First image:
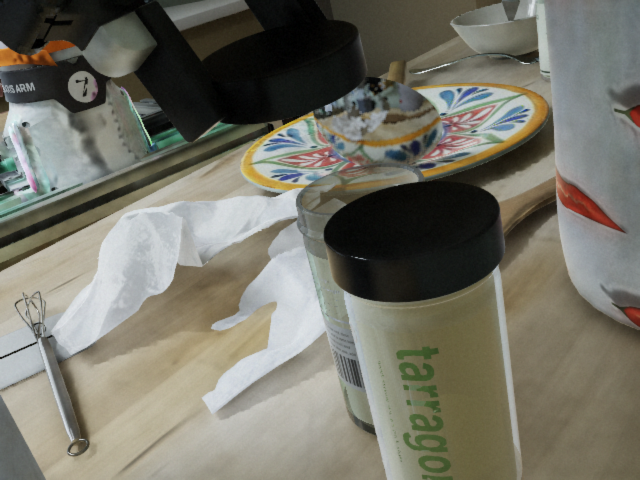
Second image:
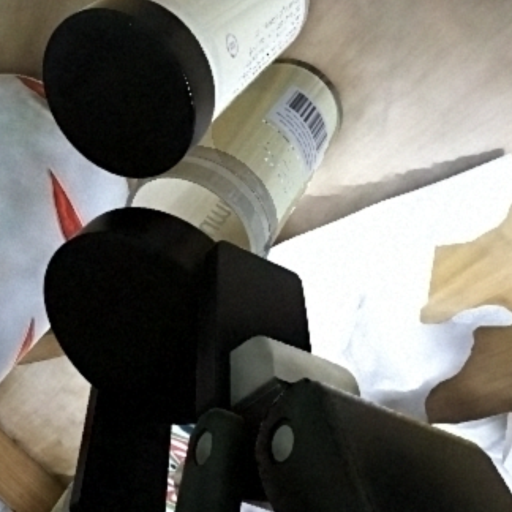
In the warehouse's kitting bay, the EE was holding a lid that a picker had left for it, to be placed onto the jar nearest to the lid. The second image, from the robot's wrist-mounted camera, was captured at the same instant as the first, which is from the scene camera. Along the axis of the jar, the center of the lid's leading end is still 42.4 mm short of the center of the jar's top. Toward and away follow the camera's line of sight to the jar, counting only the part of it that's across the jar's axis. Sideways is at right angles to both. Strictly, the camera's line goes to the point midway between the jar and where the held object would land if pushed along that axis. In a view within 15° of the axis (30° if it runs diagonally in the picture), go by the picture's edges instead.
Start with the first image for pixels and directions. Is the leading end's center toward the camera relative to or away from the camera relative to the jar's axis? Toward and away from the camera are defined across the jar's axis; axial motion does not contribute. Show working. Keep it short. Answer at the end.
The first image: leading end at [286, 88], jar at [358, 186]
The second image: leading end at [159, 303], jar at [186, 237]
Let g be the gap along the axis, d the offset away from the first image's camera, and s the offset to the right in the first image
s ≈ -16.5 mm
In the first image it looks 35.1 mm out along the axis: 0.93 g + 0.36 d + 0.01 s = 35.1
In the second image it looks 5.0 mm across the axis (right is positive): 0.64 d - 0.77 s = 5.0
Solving: g = 42.6 mm, d = -12.0 mm
Answer: Toward
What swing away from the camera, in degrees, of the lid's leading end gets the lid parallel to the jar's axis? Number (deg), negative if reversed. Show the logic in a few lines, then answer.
Leading end at [286, 88]
10 mm back along its center line: [277, 57]
If it were straight, that would be at [278, 56]
The difference has a component of 0.7 px toward the camera
At about 0.52 px/mm, that's 0.7 / 0.52 = 1.3 mm
Its tail end leans asin(1.3 / 10) = 7° that way, so its leading end points away from the camera
Answer: -7
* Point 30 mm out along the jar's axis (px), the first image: [341, 105]
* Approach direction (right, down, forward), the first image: [0.22, 0.88, 0.42]
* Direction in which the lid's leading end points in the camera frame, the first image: [0.23, 0.82, 0.53]
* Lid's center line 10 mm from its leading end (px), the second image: [138, 327]
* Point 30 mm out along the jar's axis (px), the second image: [138, 296]
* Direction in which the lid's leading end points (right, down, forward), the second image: [0.51, -0.42, 0.75]
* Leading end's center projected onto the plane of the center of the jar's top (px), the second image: [229, 211]
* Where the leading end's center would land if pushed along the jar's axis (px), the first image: [315, 209]
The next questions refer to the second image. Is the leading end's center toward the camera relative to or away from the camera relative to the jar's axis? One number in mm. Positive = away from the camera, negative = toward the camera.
-19.8
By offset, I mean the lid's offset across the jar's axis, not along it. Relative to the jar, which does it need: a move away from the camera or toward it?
away
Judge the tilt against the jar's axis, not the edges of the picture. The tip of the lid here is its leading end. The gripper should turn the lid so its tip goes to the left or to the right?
So the tip goes to the left.
